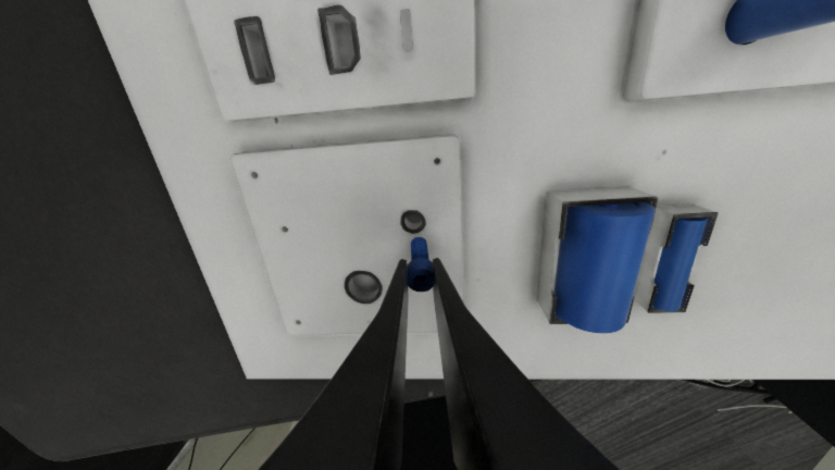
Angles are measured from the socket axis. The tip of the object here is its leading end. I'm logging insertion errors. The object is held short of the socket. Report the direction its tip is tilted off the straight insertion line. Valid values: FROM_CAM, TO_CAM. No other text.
TO_CAM

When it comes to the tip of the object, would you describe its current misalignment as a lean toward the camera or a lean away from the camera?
Toward

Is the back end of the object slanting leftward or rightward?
It slants rightward.

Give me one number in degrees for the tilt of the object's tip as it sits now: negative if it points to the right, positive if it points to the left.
+7°

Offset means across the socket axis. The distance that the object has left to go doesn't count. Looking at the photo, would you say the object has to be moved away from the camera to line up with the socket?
No

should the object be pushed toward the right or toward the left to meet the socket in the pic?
toward the left

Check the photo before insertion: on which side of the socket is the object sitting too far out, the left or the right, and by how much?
The right, 5.1 mm
